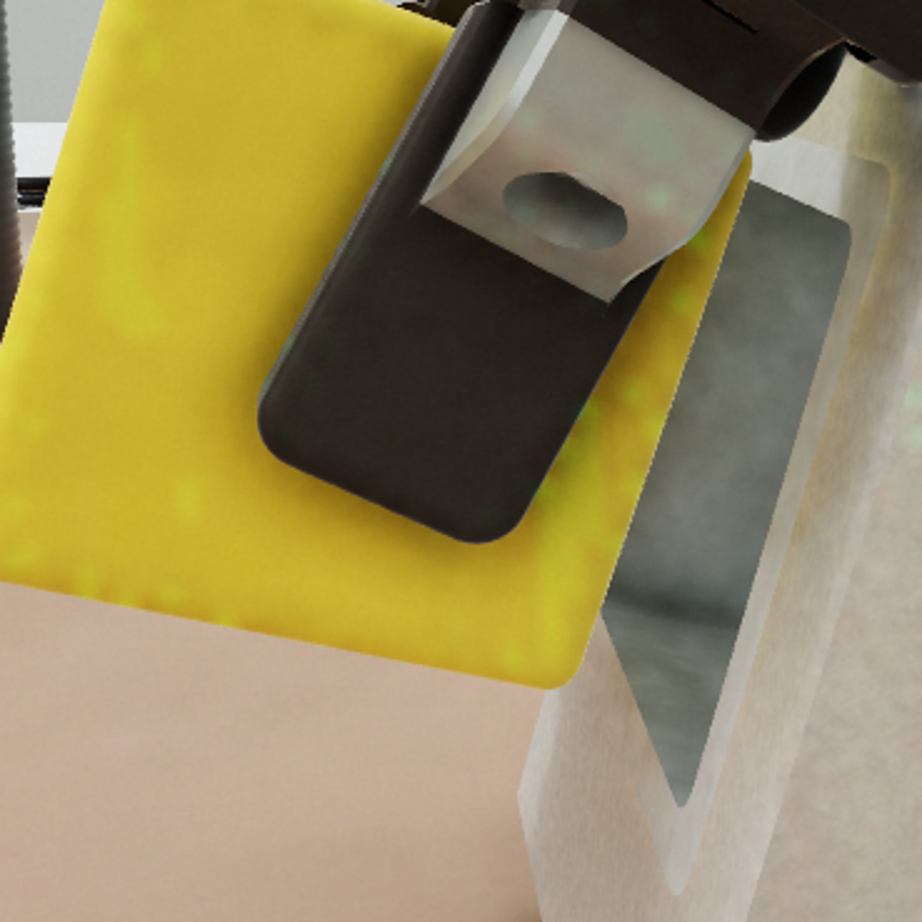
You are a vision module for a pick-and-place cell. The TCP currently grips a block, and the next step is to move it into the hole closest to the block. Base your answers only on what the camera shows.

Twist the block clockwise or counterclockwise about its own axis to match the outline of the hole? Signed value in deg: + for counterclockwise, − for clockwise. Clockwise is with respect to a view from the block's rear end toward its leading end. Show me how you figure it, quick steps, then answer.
Across its leading end, its midline runs from (523, 598) to (684, 125)
Matched to the hole, that would run from (522, 595) to (686, 125)
So it's rolled about 1° counterclockwise
=> -1
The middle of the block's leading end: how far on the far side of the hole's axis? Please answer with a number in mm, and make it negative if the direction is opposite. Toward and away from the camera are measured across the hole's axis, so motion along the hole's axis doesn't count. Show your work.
Leading end at (603, 365), hole at (701, 446)
Gap along the axis ≈ 10.6 mm
Pushed straight in, it lands at (704, 388)
Its miss has a component of 10.3 px to the far side
Scale that way ≈ 2.68 px/mm
Offset = 10.3 / 2.68 = 3.8 mm
=> 3.8
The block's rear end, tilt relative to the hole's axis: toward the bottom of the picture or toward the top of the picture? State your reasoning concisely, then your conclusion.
Leading end at (603, 365)
50 mm back along its center line: (65, 209)
If it were straight, that would be at (61, 240)
The difference has a component of 30.1 px toward the top of the picture
At about 11.43 px/mm, that's 30.1 / 11.43 = 2.6 mm
Its rear end leans asin(2.6 / 50) = 3° that way, so its leading end points toward the bottom of the picture
=> up
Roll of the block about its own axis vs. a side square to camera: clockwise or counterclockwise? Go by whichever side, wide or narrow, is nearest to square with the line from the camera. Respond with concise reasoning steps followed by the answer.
Across its leading end, its midline runs from (523, 598) to (684, 125)
Square to the camera, that would run from (531, 608) to (673, 125)
So it's rolled about 8° clockwise
=> clockwise
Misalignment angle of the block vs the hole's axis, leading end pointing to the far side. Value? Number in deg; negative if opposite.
5
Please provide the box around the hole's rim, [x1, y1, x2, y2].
[594, 163, 858, 821]
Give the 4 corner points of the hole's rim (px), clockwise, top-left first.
(715, 163), (858, 227), (683, 821), (594, 597)
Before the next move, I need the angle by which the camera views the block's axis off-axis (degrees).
73 degrees
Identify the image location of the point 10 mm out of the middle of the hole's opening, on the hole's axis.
(603, 425)
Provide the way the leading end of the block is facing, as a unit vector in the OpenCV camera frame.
[0.88, 0.27, 0.39]
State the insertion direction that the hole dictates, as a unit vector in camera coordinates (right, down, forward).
[0.93, 0.22, 0.30]
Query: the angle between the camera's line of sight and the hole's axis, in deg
74 degrees
